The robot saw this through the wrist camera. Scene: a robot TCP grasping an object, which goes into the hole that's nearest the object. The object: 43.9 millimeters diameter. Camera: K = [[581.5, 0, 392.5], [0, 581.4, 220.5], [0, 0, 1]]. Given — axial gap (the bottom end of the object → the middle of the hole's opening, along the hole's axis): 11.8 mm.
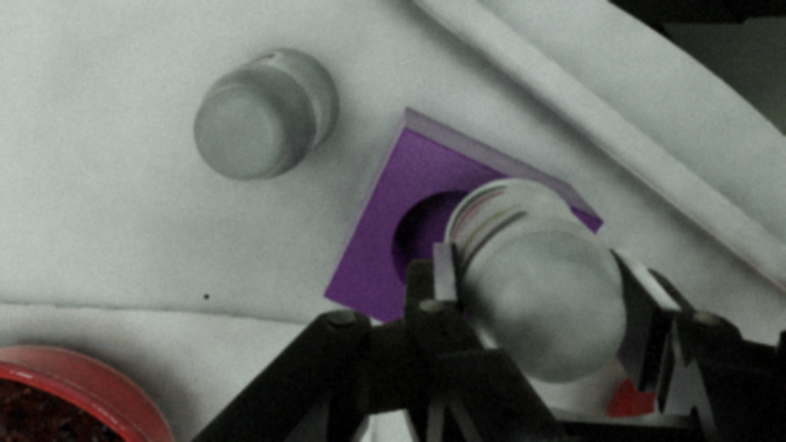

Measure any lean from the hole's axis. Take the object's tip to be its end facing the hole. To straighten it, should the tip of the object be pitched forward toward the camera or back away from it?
The tip should be pitched forward toward the camera.
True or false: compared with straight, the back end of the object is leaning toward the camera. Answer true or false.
true
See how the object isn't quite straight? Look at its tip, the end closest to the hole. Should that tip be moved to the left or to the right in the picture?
Right
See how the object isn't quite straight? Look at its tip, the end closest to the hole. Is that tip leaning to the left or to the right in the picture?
Left
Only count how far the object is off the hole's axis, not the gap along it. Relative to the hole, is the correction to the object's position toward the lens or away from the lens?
Away from the lens
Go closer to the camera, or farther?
Farther.
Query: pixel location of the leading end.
[510, 243]
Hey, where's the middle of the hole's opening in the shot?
[454, 251]
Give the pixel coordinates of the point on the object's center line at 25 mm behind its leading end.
[523, 265]
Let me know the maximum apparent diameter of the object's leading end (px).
134
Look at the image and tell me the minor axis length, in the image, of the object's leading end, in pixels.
126
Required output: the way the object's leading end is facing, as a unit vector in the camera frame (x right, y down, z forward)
[0.04, -0.22, 0.97]
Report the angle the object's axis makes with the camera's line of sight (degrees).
18
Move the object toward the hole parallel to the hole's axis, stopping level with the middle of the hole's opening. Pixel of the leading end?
[505, 230]
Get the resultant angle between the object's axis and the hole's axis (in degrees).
7
